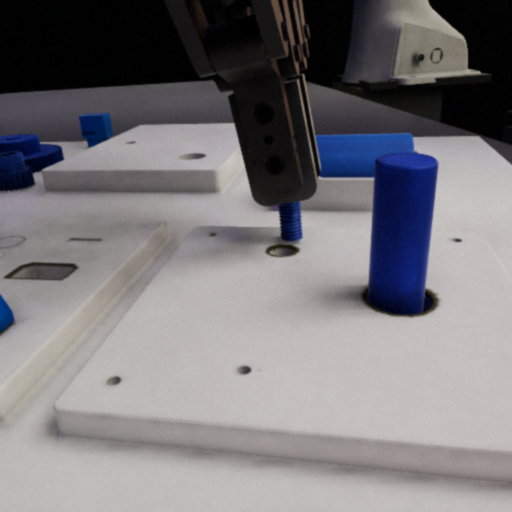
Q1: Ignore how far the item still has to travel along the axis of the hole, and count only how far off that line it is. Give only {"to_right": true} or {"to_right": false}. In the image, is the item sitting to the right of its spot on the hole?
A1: {"to_right": true}

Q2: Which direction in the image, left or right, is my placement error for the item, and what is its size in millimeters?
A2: Right, 3.5 mm

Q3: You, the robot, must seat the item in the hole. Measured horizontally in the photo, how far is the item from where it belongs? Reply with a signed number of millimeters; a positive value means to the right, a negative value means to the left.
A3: +3.5 mm

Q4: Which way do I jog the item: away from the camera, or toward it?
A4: toward

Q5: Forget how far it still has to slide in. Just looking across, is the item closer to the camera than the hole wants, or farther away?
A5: farther away

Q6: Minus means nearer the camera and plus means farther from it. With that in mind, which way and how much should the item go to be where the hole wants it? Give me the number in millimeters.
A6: -9.7 mm

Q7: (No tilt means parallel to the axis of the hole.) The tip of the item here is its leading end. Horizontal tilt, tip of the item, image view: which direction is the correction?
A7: Left

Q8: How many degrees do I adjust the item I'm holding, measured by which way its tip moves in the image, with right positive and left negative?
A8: -4°
